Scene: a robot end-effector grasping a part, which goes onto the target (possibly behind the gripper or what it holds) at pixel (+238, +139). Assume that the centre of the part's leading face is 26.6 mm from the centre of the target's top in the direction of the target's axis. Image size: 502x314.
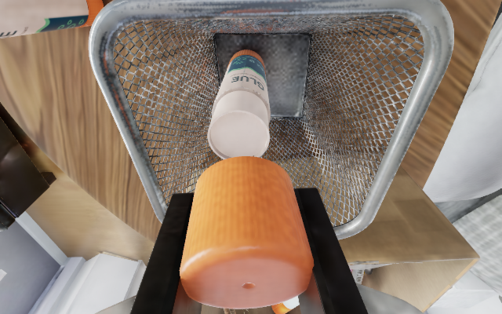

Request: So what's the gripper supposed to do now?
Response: Tilt the part's back end 4 deg to the left, pivoting on its leading end. Move the part 3.4 mm to the left and 1.6 mm nearer to the camera. Then slide it straight on.
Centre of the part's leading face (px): (244, 193)
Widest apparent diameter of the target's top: 62 px
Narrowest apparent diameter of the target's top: 53 px
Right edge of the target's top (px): (269, 141)
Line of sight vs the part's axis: 48 deg
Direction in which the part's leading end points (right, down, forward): [-0.06, -0.61, 0.79]
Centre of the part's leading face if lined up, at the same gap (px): (232, 188)
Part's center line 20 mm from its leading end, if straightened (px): (240, 263)
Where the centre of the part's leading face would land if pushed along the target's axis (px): (247, 143)
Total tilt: 4 deg
